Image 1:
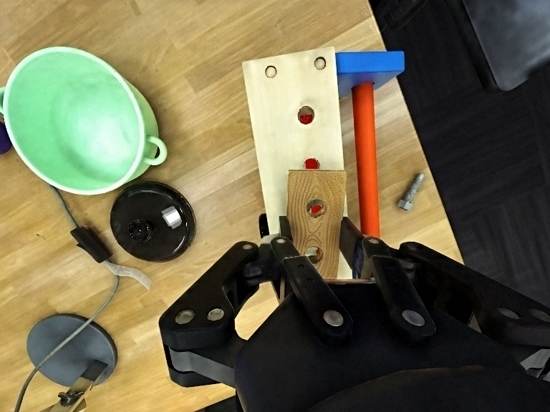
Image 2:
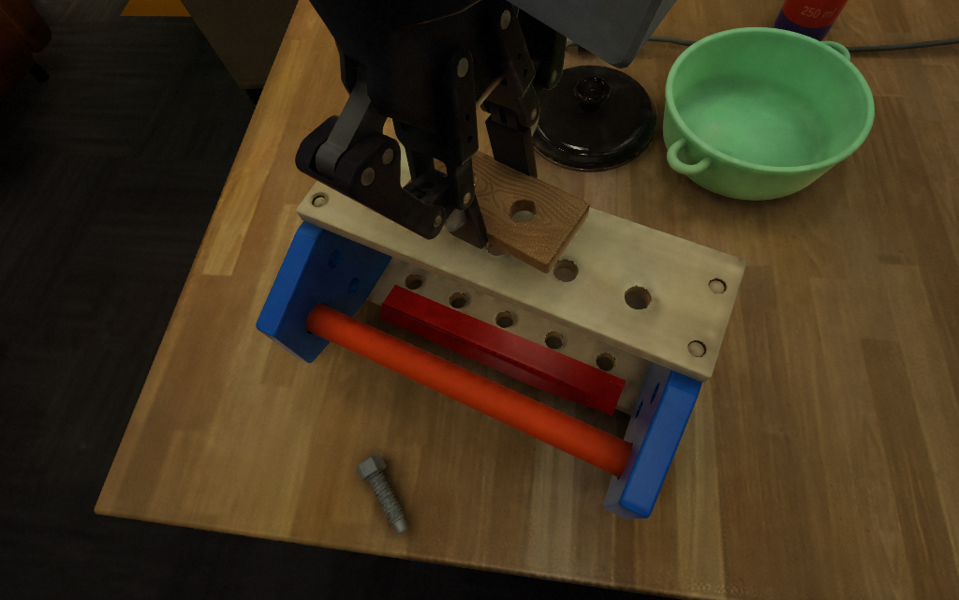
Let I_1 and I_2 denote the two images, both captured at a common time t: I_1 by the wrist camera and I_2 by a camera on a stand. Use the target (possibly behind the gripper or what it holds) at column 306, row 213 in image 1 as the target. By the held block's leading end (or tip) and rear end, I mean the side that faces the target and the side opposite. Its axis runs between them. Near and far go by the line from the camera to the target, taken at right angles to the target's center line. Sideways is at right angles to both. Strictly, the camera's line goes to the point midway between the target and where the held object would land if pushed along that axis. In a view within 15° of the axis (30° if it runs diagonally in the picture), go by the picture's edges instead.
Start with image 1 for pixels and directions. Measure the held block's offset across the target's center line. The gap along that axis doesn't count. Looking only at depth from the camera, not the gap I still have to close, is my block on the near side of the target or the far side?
It's on the far side.
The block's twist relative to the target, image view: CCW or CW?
CW
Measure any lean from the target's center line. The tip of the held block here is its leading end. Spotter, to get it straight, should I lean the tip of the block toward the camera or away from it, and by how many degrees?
Away from the camera, 2.6°
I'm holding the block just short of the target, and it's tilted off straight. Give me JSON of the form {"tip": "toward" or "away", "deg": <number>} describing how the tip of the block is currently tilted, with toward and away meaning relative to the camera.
{"tip": "toward", "deg": 2.6}
